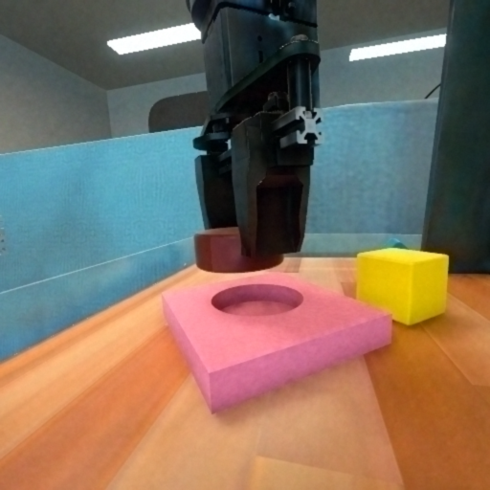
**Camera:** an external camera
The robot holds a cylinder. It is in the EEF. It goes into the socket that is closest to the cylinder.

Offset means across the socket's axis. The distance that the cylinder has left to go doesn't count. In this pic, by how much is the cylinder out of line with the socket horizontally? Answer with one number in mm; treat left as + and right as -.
+7 mm
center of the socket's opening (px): (256, 297)
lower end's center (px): (240, 263)
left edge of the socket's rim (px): (211, 299)
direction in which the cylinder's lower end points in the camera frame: [0.06, 0.99, 0.14]
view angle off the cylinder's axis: 78°
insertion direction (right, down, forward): [0.05, 0.99, 0.15]
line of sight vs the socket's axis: 70°
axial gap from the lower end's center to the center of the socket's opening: 16 mm
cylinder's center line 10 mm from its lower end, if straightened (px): (239, 243)
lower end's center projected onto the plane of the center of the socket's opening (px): (241, 295)
